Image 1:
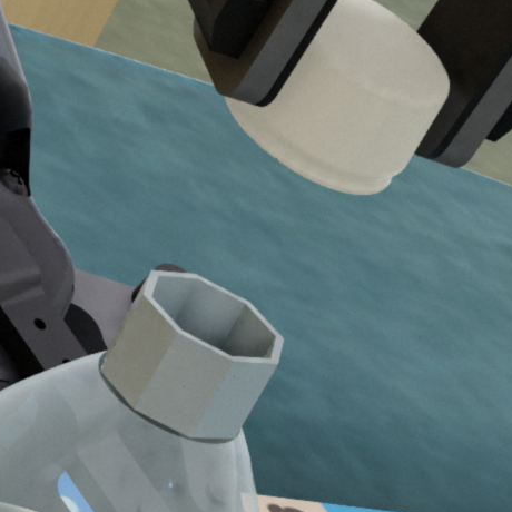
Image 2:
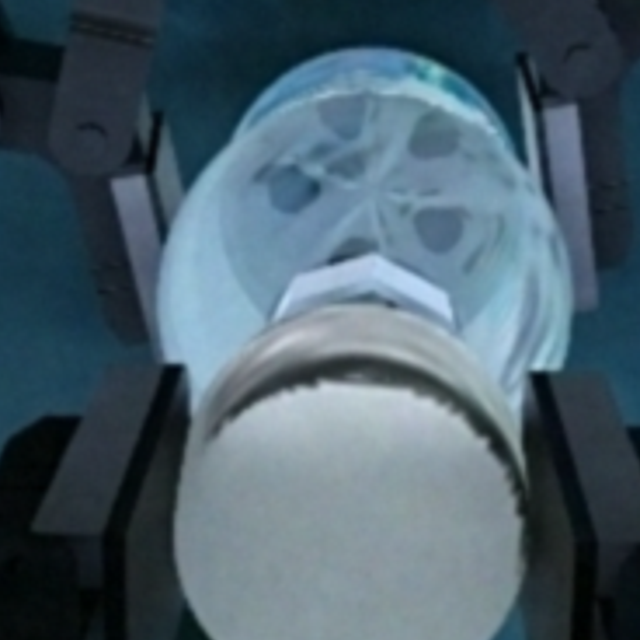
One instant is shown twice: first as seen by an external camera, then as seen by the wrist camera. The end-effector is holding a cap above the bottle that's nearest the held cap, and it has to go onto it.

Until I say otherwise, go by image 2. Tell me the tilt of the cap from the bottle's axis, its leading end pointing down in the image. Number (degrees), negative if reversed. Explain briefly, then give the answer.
Leading end at (354, 455)
10 mm back along its center line: (353, 500)
If it were straight, that would be at (352, 489)
The difference has a component of 11.0 px down in the image
At about 11.07 px/mm, that's 11.0 / 11.07 = 1.0 mm
Its rear end leans asin(1.0 / 10) = 6° that way, so its leading end points up in the image
Answer: -6
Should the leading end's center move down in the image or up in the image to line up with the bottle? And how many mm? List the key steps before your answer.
Leading end at (354, 455), bottle at (361, 389)
Gap along the axis ≈ 33.8 mm
Pushed straight on, it lands at (360, 367)
Its miss has a component of 22.7 px up in the image
Scale that way ≈ 8.7 px/mm
Offset = 22.7 / 8.7 = 2.6 mm
Answer: Down, 2.6 mm
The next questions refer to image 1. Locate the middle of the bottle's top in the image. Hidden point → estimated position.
(214, 316)
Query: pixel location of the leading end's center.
(306, 132)
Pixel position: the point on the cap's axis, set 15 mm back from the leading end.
(356, 57)
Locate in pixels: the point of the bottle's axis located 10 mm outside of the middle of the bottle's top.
(243, 265)
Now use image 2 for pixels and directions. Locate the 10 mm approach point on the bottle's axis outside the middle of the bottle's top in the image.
(359, 413)
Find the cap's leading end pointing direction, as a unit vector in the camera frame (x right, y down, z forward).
[-0.03, -0.22, 0.98]
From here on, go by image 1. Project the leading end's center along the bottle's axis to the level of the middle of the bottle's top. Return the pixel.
(208, 307)
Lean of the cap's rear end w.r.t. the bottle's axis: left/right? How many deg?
Right, 4°
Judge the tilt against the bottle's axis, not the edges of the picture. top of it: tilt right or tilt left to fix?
left
